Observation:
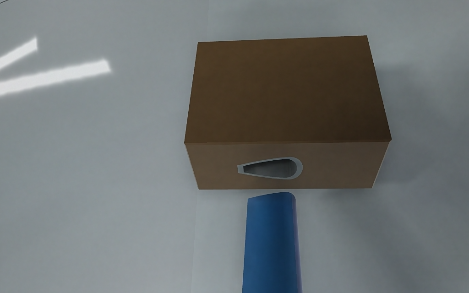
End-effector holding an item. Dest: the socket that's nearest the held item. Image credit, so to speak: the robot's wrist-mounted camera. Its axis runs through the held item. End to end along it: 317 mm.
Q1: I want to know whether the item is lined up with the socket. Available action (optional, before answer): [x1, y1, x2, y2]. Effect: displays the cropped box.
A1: [130, 53, 370, 293]
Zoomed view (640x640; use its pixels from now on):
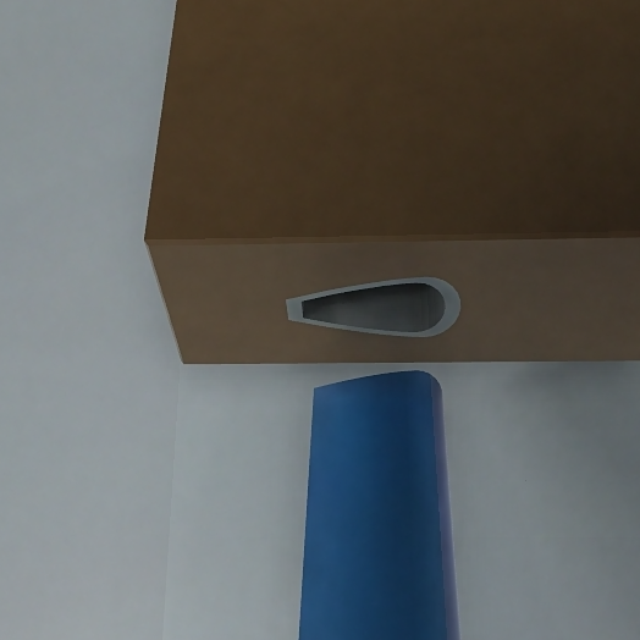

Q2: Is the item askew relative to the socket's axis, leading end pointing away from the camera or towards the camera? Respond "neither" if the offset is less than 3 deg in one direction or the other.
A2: away

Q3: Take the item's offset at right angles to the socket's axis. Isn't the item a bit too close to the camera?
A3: No

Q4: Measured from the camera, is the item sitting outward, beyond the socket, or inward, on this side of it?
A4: Outward

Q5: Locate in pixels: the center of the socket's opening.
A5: [373, 308]

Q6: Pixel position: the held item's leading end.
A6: [378, 397]

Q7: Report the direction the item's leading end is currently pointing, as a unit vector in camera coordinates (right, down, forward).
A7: [0.07, -0.60, 0.80]

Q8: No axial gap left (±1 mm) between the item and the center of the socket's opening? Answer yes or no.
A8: no

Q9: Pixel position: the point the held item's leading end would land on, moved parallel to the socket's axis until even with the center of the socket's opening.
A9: [376, 317]
